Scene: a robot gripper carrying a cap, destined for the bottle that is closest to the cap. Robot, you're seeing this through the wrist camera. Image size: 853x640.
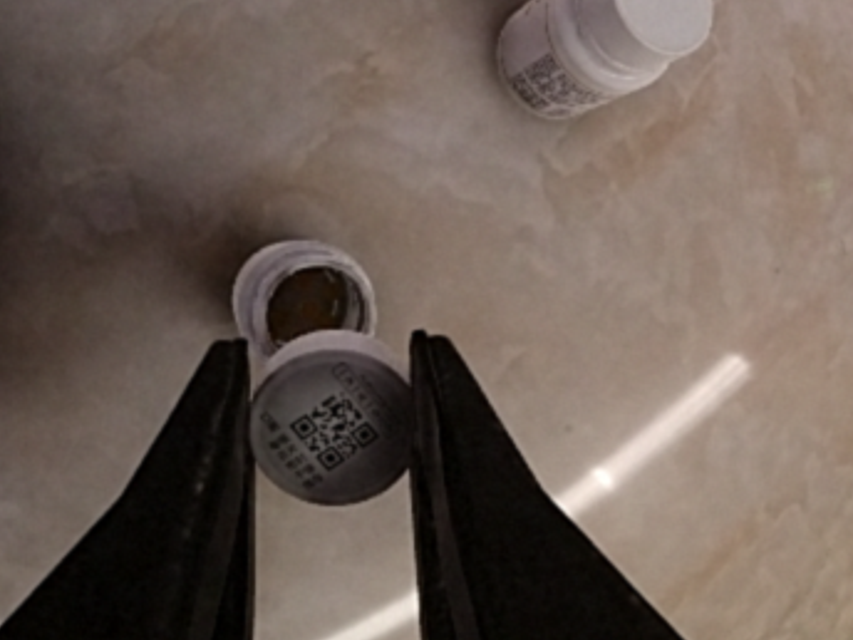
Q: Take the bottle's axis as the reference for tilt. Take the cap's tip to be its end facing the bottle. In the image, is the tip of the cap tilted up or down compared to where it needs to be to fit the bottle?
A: up
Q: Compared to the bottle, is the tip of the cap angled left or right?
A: Right.
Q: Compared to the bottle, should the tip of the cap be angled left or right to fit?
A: Left.
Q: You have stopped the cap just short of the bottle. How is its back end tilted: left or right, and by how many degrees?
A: Left, 10.4°
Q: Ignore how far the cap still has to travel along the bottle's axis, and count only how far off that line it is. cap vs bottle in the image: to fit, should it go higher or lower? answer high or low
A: high
